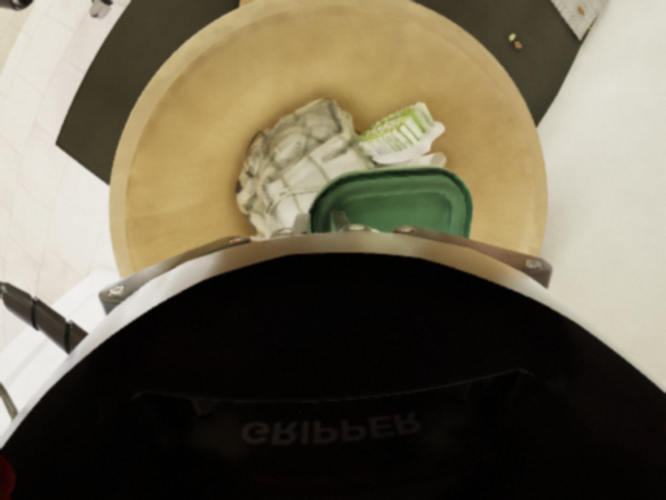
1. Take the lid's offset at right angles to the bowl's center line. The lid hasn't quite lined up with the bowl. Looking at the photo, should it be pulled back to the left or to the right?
It should be pulled back to the left.
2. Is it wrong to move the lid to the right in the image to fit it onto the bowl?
Yes
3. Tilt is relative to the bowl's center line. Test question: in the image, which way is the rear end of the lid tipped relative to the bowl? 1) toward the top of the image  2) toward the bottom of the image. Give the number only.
2
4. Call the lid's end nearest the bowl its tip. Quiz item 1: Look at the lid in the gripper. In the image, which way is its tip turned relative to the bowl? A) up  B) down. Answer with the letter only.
A
